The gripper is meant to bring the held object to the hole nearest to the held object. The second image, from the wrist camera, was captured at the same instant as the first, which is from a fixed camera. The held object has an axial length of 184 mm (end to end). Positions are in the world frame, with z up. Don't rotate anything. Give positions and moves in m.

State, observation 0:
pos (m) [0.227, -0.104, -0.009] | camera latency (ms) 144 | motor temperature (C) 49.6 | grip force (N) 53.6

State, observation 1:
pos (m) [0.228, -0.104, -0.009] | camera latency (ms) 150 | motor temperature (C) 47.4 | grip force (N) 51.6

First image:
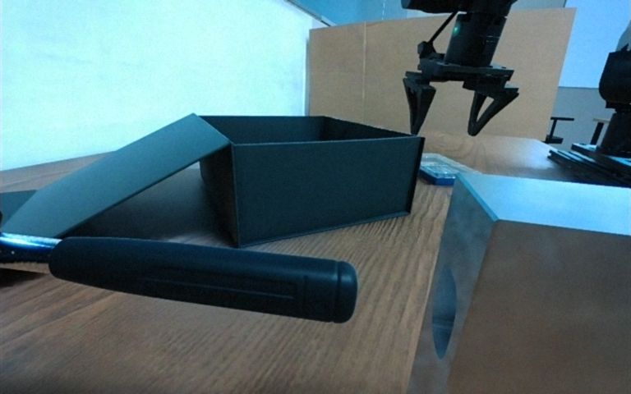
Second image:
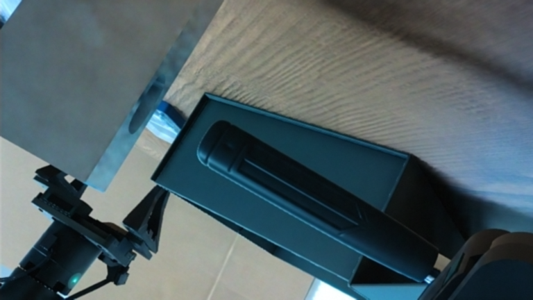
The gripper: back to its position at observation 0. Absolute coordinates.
[0.227, -0.104, -0.009]
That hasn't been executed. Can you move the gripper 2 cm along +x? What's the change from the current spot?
[0.020, 0.000, 0.000]
